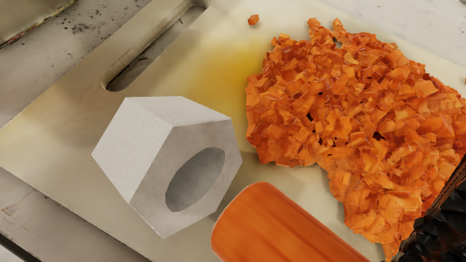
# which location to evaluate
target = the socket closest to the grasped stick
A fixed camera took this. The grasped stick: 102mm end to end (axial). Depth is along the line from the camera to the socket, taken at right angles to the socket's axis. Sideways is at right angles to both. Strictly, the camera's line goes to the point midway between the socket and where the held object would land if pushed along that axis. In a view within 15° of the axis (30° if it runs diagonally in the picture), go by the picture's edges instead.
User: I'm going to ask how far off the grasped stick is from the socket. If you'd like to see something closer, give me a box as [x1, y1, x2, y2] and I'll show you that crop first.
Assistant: [110, 42, 330, 262]
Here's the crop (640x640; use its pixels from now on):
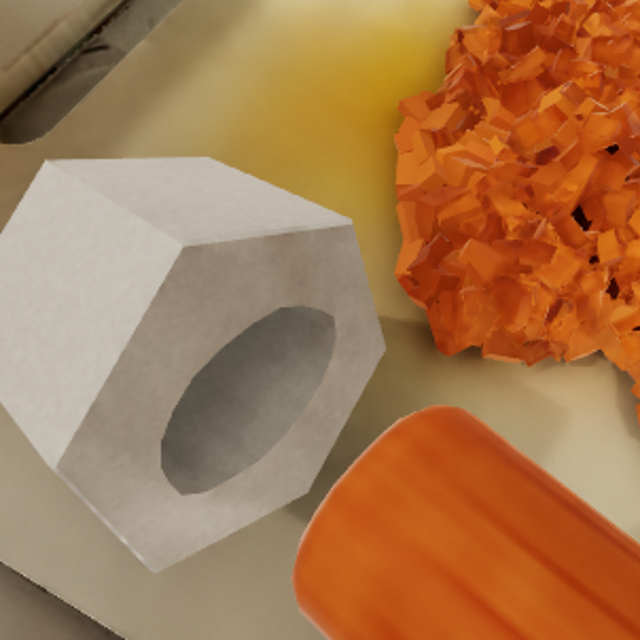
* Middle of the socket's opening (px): (257, 394)
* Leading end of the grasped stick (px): (361, 482)
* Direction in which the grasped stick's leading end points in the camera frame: [-0.73, -0.44, 0.52]
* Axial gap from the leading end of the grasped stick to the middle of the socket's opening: 20.2 mm
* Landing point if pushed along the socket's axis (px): (252, 396)
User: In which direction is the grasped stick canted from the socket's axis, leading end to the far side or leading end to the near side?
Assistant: Near side
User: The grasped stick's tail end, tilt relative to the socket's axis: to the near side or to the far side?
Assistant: Far side
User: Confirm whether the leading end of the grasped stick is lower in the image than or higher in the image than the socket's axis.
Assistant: Lower
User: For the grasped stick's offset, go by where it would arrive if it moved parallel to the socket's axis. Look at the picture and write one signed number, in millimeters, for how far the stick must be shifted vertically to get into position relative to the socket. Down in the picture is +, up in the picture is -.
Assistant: -0.6 mm
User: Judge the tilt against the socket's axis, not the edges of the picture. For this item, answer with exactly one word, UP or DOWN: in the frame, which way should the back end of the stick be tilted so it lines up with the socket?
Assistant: UP
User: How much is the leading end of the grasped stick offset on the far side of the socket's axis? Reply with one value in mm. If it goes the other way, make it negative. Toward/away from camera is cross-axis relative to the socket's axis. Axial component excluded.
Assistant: -0.5
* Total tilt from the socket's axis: 8°
